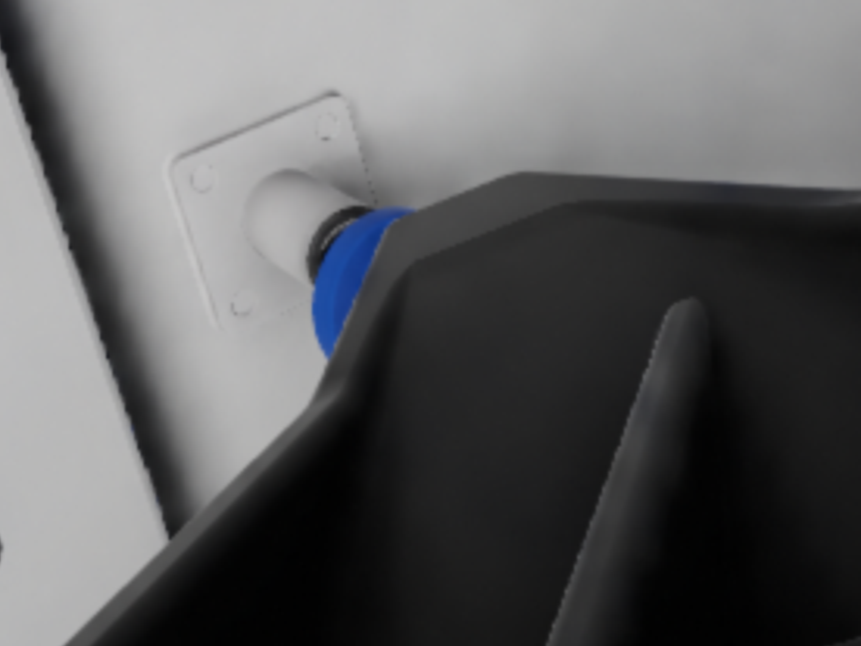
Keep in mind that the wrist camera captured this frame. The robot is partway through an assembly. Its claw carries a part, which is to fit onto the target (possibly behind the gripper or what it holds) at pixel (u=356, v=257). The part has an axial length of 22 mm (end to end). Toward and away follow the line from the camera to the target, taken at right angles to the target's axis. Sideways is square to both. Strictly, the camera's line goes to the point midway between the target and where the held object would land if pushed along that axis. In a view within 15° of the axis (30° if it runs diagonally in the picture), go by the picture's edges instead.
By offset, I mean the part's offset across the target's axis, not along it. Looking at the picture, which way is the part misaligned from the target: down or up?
Down
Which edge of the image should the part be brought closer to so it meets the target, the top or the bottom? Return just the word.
top
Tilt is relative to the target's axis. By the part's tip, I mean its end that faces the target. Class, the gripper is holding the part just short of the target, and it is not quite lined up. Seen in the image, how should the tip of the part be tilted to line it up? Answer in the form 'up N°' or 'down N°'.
up 7°
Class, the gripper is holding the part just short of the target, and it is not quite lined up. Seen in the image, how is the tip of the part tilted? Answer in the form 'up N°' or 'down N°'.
down 7°
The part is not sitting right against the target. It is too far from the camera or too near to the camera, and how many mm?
Too far from the camera, by 2 mm.
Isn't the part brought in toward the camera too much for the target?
No
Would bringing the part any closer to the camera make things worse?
No
